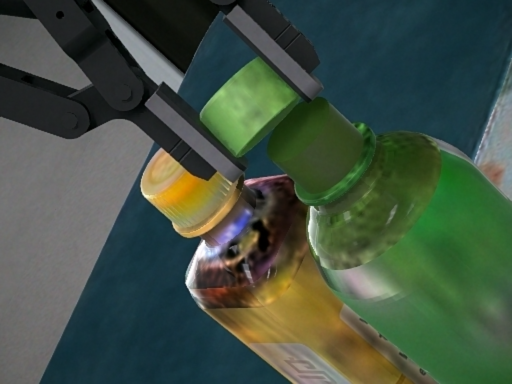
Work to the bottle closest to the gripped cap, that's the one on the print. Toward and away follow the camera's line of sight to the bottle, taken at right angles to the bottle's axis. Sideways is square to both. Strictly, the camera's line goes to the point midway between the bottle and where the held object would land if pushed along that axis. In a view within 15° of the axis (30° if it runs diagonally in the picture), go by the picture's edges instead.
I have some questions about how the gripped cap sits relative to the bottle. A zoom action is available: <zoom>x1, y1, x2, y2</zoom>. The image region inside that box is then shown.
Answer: <zoom>150, 50, 330, 230</zoom>
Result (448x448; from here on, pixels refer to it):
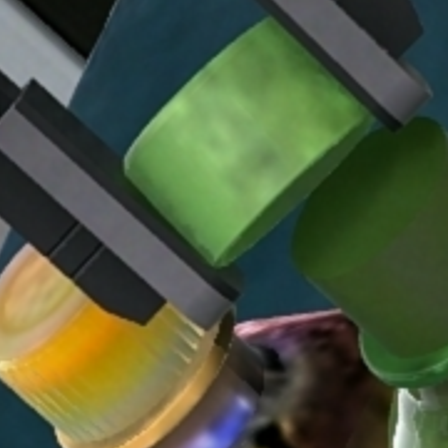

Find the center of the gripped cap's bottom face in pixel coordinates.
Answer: (297, 191)

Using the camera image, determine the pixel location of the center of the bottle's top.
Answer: (367, 196)

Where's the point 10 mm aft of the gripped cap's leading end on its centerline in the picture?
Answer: (243, 134)

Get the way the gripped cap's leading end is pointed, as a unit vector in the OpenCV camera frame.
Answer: [0.69, 0.72, -0.06]

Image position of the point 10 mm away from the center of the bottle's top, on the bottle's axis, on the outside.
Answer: (316, 149)

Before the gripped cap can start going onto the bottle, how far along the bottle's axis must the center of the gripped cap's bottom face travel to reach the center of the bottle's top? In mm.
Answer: 8.2 mm

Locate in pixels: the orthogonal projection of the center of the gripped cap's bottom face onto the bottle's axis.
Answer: (325, 158)

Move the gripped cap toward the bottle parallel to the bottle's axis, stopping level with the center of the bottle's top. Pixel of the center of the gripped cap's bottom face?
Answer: (339, 229)

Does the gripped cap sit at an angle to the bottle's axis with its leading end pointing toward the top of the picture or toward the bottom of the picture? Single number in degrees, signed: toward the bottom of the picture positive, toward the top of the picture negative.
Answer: 3

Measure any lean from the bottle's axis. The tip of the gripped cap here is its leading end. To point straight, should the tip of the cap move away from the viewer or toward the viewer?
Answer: away
